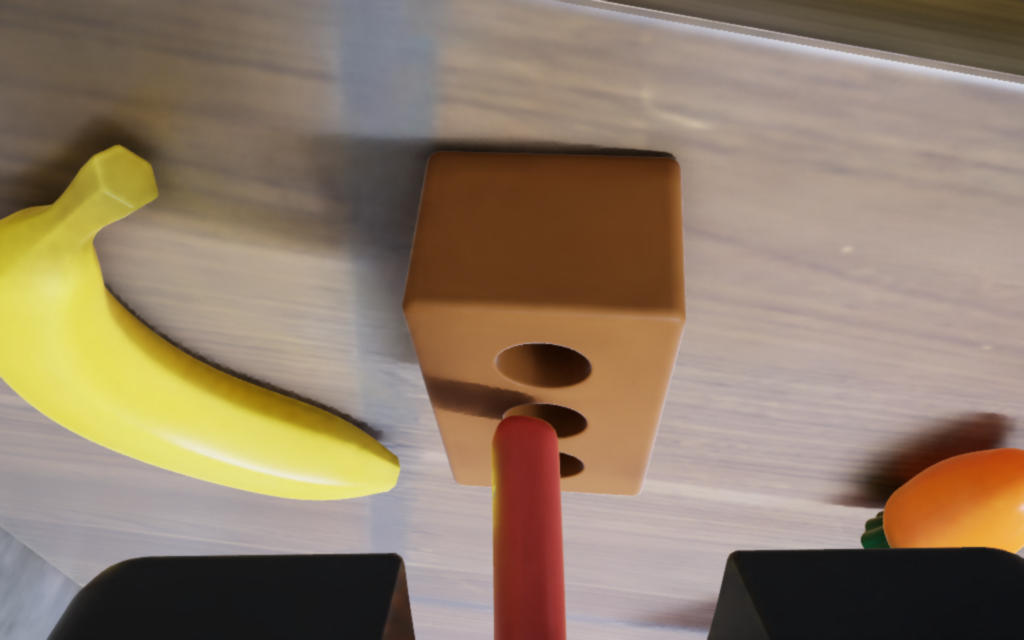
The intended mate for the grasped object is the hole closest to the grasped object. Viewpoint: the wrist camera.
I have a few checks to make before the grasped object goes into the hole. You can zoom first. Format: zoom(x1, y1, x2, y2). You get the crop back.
zoom(370, 310, 700, 640)
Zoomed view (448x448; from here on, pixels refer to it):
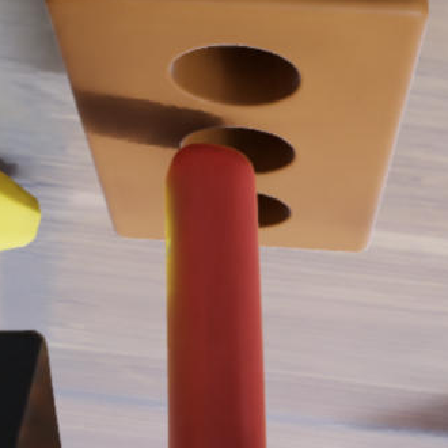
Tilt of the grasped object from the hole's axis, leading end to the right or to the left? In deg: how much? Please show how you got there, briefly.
Leading end at (209,155)
30 mm back along its center line: (198,321)
If it were straight, that would be at (195,333)
The difference has a component of 3.1 px to the right
At about 6.56 px/mm, that's 3.1 / 6.56 = 0.5 mm
Its rear end leans asin(0.5 / 30) = 1° that way, so its leading end points to the left
Answer: left, 1 deg
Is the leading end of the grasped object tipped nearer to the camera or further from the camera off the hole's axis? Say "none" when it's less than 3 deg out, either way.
further
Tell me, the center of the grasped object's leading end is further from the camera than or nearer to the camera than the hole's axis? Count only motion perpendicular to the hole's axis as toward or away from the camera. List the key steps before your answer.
Leading end at (209,155), hole at (237,151)
Gap along the axis ≈ 4.2 mm
Pushed straight in, it lands at (211,132)
Its miss has a component of 17.0 px nearer to the camera
Scale that way ≈ 2.45 px/mm
Offset = 17.0 / 2.45 = 6.9 mm
Answer: nearer
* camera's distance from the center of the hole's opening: 19.7 cm
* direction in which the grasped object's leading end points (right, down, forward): [0.06, -0.75, 0.66]
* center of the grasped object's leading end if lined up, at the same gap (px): (235,174)
